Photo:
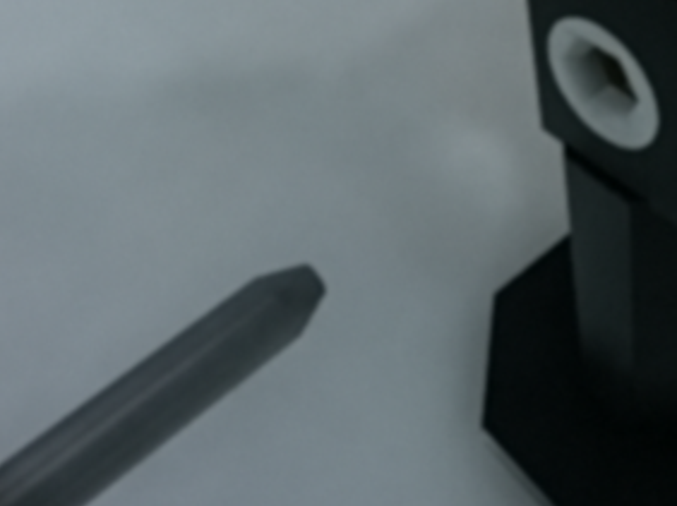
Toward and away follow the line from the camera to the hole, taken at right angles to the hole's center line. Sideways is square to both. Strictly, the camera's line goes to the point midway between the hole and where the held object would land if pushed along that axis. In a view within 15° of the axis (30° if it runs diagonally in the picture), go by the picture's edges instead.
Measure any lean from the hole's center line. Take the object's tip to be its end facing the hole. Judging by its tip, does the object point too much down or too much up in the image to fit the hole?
up
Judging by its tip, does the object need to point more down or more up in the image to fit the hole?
down
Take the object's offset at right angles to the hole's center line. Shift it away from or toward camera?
Toward
